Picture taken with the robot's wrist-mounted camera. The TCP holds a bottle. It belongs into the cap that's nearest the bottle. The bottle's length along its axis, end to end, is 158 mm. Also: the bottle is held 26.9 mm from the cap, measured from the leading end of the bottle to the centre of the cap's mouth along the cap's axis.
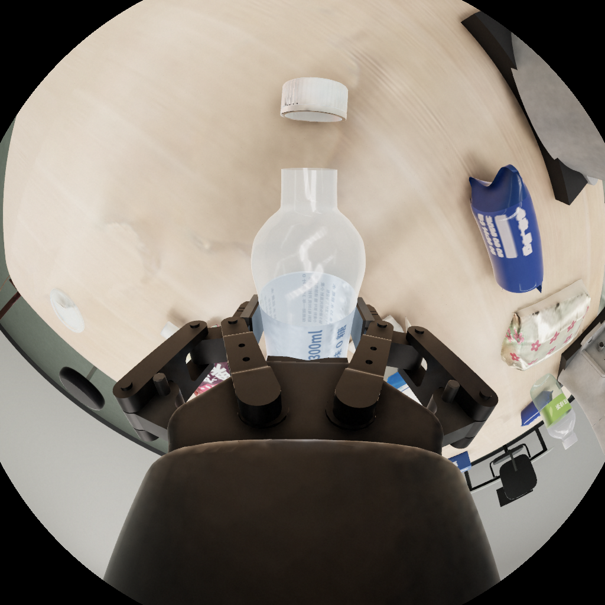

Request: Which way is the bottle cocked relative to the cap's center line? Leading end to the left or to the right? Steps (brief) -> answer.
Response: Leading end at (309, 168)
50 mm back along its center line: (308, 264)
If it were straight, that would be at (302, 264)
The difference has a component of 5.6 px to the right
At about 1.88 px/mm, that's 5.6 / 1.88 = 3.0 mm
Its back end leans asin(3.0 / 50) = 3° that way, so its leading end points to the left
Answer: left
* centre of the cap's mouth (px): (313, 116)
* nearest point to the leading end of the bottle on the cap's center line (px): (309, 168)
